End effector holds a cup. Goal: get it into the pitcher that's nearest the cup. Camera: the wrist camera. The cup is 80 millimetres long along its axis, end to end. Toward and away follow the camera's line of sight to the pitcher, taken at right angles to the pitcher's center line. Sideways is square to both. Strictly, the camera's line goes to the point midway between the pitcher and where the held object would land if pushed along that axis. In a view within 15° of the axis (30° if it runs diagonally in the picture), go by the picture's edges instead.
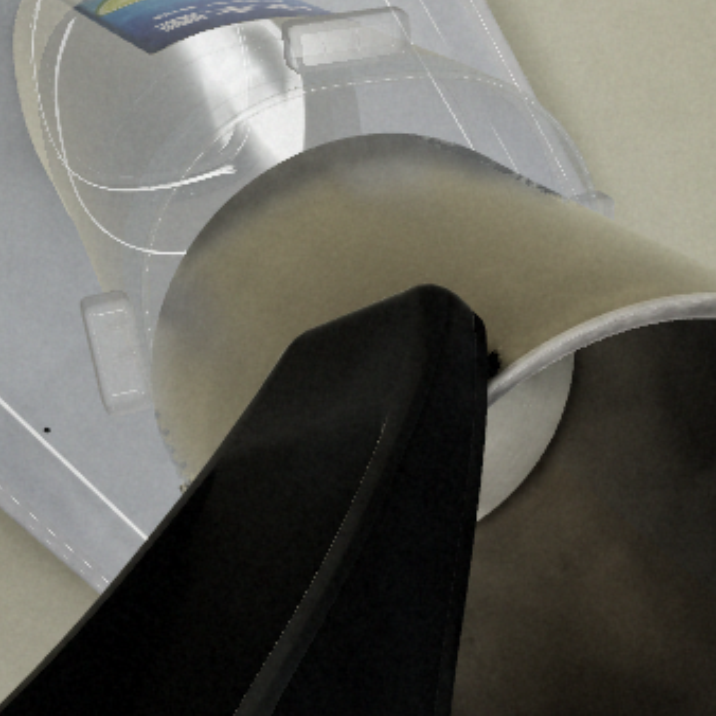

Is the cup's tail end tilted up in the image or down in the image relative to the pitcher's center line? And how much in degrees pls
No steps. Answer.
up, 1 degree
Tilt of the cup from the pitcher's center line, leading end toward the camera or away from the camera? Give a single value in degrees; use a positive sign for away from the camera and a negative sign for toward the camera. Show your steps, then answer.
Leading end at (380, 360)
50 mm back along its center line: (523, 497)
If it were straight, that would be at (530, 518)
The difference has a component of 18.8 px toward the camera
At about 6.04 px/mm, that's 18.8 / 6.04 = 3.1 mm
Its tail end leans asin(3.1 / 50) = 4° that way, so its leading end points away from the camera
So: +4
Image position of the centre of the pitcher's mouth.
(395, 315)
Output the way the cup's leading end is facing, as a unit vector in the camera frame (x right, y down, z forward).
[-0.44, -0.40, 0.80]
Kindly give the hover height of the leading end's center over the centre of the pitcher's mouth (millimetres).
6.4 mm
